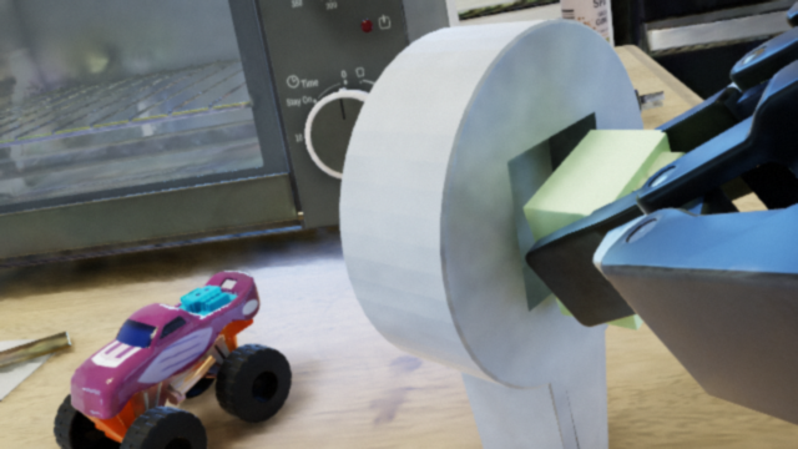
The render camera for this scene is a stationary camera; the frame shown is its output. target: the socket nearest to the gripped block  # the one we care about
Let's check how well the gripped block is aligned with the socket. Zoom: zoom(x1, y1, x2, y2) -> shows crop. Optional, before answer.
zoom(370, 30, 730, 390)
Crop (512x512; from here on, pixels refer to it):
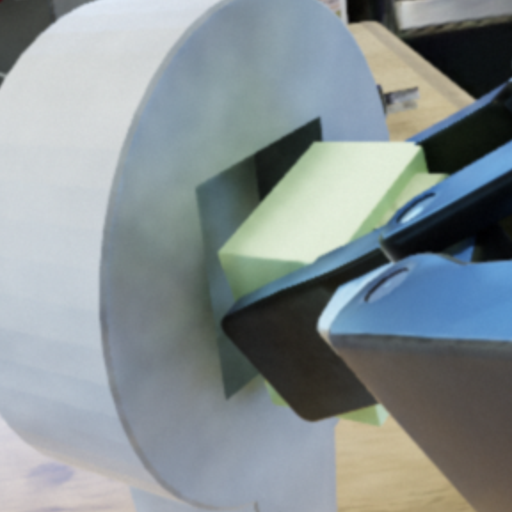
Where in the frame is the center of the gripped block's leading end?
(293, 272)
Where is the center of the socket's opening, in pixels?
(274, 254)
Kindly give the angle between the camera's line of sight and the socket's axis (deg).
59
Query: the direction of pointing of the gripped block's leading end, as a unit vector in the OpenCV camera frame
[-0.71, -0.09, 0.70]
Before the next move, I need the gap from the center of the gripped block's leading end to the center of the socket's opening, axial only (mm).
3.0
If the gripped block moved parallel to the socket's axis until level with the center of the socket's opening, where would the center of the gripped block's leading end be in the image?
(277, 270)
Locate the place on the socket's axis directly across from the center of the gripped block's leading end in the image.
(290, 256)
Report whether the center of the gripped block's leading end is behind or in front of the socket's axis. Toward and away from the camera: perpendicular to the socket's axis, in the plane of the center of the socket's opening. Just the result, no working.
behind
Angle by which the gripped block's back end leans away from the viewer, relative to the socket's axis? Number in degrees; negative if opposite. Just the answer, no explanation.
-1
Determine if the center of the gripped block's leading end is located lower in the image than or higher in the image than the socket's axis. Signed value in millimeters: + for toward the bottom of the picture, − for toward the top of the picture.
+2.6
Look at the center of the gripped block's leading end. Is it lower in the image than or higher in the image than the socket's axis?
lower
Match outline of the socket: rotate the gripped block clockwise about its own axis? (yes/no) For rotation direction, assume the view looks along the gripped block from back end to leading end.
yes
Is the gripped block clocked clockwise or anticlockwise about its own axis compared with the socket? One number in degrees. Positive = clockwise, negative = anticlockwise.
-14
